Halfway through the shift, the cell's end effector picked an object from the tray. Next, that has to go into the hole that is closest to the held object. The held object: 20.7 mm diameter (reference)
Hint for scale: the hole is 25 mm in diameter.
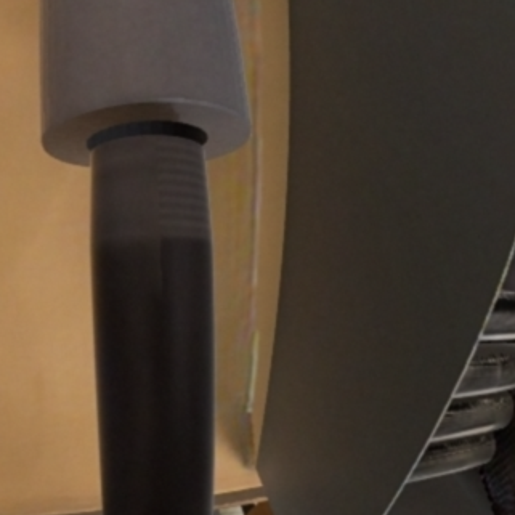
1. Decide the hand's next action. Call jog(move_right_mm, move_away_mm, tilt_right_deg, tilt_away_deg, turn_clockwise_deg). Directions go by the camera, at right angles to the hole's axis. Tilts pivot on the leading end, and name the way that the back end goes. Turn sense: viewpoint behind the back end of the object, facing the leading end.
jog(0.1, 15.8, 2, -1, 0)
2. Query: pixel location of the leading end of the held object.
(147, 152)
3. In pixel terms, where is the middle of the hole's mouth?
(147, 142)
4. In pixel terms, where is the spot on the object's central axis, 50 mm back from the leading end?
(156, 438)
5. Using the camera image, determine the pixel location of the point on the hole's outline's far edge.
(148, 158)
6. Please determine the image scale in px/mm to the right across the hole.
4.9
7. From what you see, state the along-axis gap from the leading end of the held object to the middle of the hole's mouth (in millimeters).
7.4 mm
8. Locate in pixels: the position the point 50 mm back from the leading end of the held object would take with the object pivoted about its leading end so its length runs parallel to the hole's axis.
(164, 439)
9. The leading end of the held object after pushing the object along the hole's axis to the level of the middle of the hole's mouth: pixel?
(144, 114)
